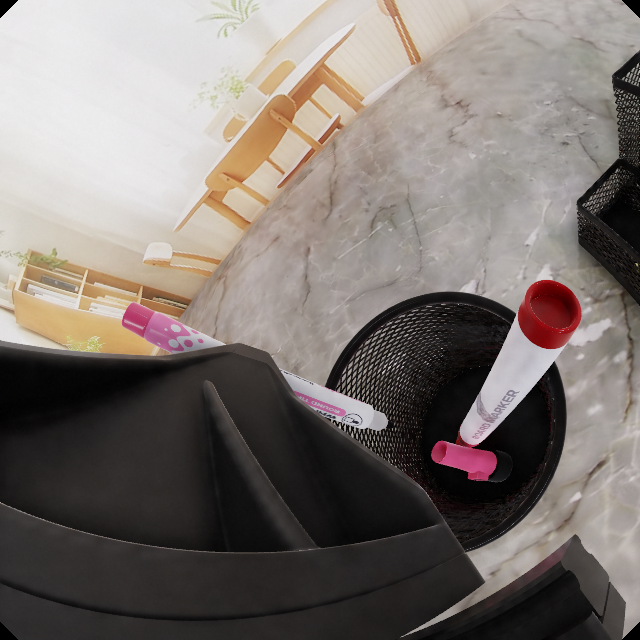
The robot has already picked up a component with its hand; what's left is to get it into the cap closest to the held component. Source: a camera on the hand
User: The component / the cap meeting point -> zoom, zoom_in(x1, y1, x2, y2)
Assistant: zoom_in(300, 350, 470, 520)
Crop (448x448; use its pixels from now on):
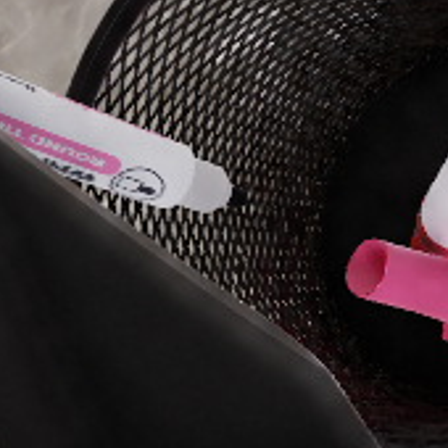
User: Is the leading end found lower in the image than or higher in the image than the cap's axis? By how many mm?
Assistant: 4.5 mm higher
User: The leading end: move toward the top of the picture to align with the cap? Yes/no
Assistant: no
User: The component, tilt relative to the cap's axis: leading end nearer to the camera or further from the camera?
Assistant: further
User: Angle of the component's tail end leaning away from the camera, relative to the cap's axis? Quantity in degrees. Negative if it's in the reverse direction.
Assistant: -8
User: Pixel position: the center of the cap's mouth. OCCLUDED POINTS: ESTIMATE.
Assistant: (366, 267)
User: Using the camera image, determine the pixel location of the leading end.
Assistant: (248, 202)
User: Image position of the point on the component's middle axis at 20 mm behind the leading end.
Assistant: (147, 167)
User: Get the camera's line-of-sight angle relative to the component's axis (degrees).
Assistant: 50
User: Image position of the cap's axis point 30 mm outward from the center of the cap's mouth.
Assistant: (227, 225)
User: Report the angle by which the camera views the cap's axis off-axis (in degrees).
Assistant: 49
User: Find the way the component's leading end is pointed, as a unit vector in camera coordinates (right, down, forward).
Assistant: [0.85, 0.43, 0.32]
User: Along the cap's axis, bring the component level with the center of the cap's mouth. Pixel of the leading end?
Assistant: (376, 243)
